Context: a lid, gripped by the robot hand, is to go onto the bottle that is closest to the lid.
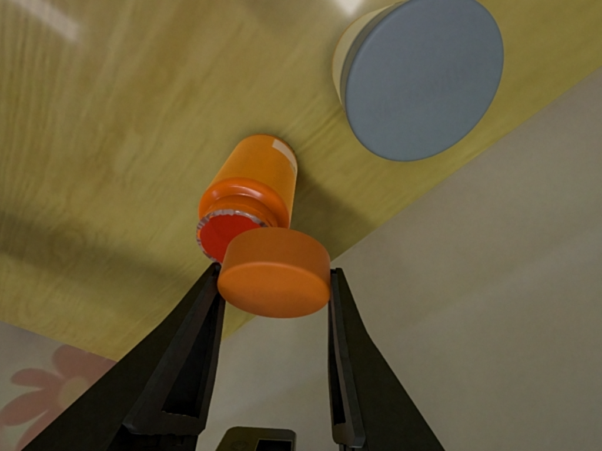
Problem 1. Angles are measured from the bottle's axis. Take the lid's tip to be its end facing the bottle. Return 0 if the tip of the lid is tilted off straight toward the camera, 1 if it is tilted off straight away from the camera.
0
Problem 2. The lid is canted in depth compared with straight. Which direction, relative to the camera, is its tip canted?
Toward the camera
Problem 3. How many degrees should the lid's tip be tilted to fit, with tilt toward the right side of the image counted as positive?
2°
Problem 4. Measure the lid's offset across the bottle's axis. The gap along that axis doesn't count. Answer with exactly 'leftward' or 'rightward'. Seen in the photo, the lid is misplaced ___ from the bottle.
rightward
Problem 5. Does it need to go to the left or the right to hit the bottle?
left
